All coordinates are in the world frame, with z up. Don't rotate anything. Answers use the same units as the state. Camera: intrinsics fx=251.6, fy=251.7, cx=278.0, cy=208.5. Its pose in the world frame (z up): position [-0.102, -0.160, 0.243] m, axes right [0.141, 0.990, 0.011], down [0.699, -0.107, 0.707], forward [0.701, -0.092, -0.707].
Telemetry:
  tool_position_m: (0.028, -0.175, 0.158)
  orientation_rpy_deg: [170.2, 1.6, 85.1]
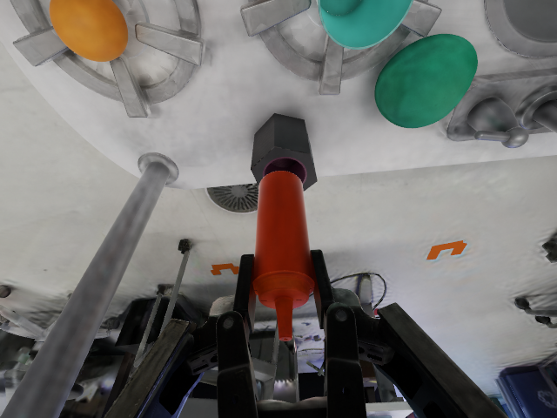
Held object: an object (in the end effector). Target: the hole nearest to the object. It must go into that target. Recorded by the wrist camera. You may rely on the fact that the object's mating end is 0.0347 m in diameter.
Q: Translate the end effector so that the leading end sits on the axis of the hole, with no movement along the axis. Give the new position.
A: (0.038, -0.172, 0.158)

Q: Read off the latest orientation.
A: [170.2, 1.6, 85.1]
